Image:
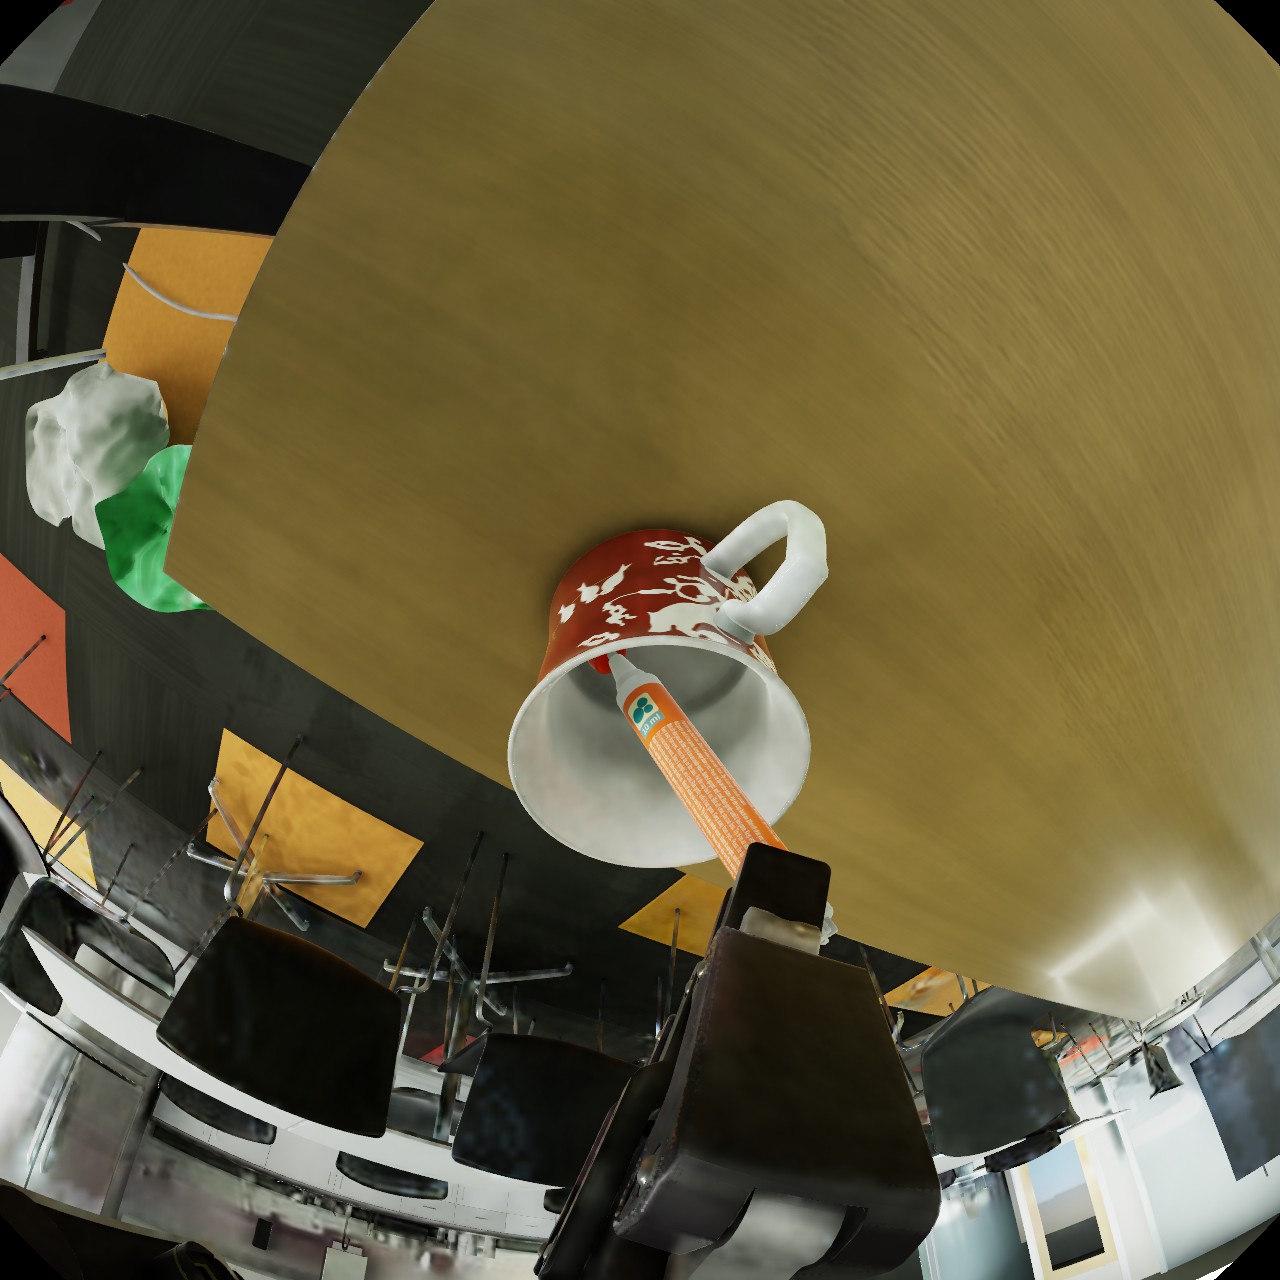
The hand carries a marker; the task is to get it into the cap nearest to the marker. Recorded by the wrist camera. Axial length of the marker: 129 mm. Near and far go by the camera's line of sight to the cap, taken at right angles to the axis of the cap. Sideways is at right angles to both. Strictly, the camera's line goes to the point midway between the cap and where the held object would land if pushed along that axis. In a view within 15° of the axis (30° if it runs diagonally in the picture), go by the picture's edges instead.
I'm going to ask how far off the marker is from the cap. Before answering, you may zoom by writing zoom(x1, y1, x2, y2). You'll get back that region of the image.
zoom(570, 610, 690, 730)
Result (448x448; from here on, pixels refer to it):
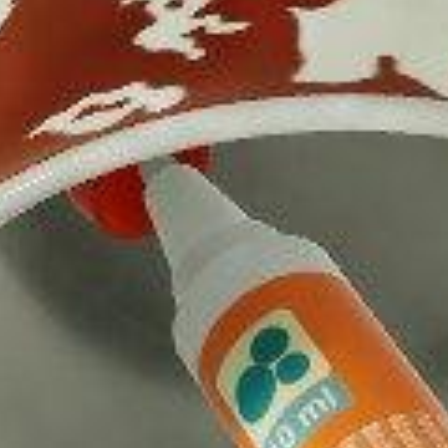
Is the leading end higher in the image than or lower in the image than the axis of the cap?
higher
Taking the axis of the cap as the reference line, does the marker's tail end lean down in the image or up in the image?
down
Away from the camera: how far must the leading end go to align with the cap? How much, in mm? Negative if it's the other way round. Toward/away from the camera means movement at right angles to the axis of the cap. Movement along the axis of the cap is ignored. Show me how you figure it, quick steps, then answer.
Leading end at (152, 161), cap at (152, 175)
Gap along the axis ≈ 2.6 mm
Pushed straight in, it lands at (137, 149)
Its miss has a component of 27.9 px closer to the camera
Scale that way ≈ 6.38 px/mm
Offset = 27.9 / 6.38 = 4.4 mm
So: +4.4
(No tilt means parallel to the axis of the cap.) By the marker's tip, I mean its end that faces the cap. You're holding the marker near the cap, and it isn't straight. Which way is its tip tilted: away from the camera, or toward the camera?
away
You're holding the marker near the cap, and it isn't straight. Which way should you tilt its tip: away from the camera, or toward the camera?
toward
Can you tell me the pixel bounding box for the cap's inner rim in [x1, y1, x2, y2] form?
[102, 120, 201, 230]
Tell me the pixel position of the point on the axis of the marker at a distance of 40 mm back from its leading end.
(328, 411)
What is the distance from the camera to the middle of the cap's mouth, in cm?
22.7 cm
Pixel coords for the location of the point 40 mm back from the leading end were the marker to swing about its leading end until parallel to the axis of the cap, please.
(423, 368)
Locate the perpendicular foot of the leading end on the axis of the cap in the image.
(167, 187)
